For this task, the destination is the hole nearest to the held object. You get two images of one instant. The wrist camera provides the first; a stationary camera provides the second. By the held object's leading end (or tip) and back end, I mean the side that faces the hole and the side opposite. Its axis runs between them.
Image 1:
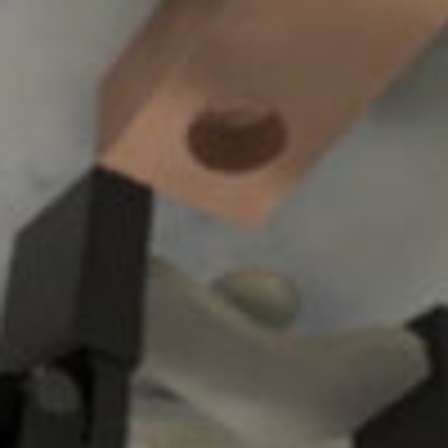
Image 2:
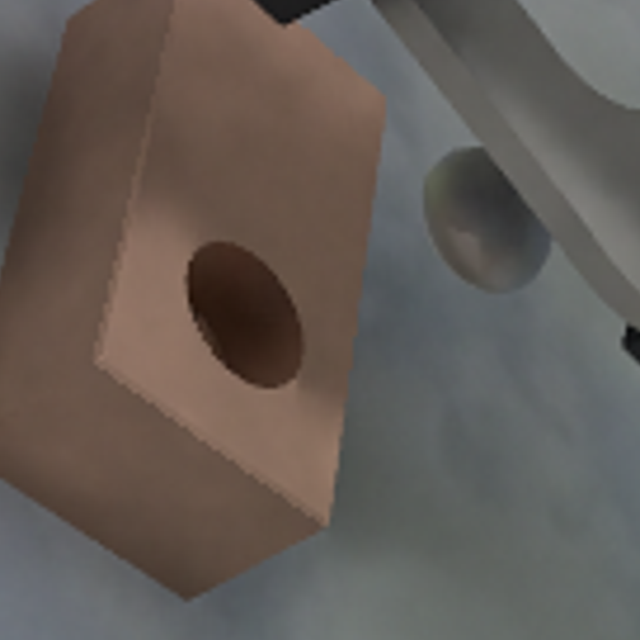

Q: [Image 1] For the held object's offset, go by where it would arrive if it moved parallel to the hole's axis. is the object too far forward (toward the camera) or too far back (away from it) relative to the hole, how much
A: too far back, 3.8 mm
